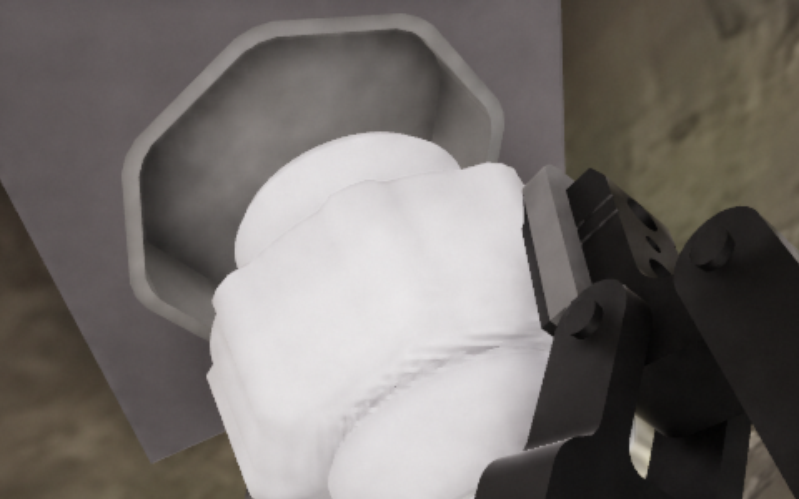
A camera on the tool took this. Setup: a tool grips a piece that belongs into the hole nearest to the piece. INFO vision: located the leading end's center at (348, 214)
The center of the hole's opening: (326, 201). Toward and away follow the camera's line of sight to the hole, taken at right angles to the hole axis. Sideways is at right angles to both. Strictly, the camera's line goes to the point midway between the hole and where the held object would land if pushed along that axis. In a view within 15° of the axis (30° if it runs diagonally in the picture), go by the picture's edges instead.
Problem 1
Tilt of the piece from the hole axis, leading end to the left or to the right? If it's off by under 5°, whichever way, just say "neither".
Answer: Right
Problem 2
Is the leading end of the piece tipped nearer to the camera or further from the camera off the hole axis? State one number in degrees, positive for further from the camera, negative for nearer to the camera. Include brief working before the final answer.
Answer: Leading end at (348, 214)
50 mm back along its center line: (461, 443)
If it were straight, that would be at (478, 398)
The difference has a component of 33.0 px further from the camera
At about 3.78 px/mm, that's 33.0 / 3.78 = 8.7 mm
Its rear end leans asin(8.7 / 50) = 10° that way, so its leading end points nearer to the camera
So: -10
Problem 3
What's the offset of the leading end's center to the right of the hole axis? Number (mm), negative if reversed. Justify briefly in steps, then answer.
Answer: Leading end at (348, 214), hole at (326, 201)
Gap along the axis ≈ 6.0 mm
Pushed straight in, it lands at (335, 196)
Its miss has a component of 10.0 px to the right
Scale that way ≈ 5.49 px/mm
Offset = 10.0 / 5.49 = 1.8 mm
So: 1.8
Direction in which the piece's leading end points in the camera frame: [-0.43, -0.77, 0.47]
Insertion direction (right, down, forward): [-0.49, -0.62, 0.61]
